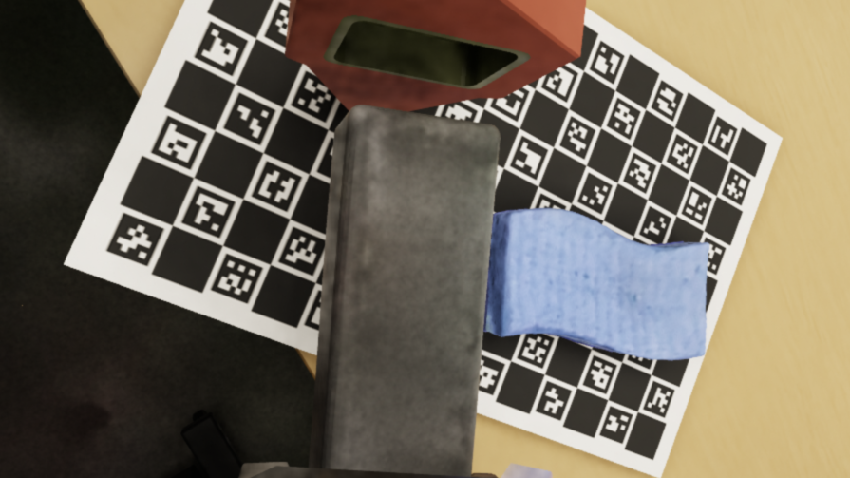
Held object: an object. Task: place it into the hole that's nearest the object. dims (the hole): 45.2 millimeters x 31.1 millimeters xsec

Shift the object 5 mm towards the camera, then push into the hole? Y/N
Yes. It's already straight, so go ahead.
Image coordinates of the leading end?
(414, 123)
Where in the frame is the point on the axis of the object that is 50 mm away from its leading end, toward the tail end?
(399, 296)
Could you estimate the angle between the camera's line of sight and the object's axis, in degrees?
76°
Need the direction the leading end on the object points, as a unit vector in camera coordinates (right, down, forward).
[0.09, -1.00, -0.01]
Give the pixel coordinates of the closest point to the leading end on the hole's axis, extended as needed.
(415, 118)
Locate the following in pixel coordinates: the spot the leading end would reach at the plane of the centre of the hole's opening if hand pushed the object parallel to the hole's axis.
(420, 64)
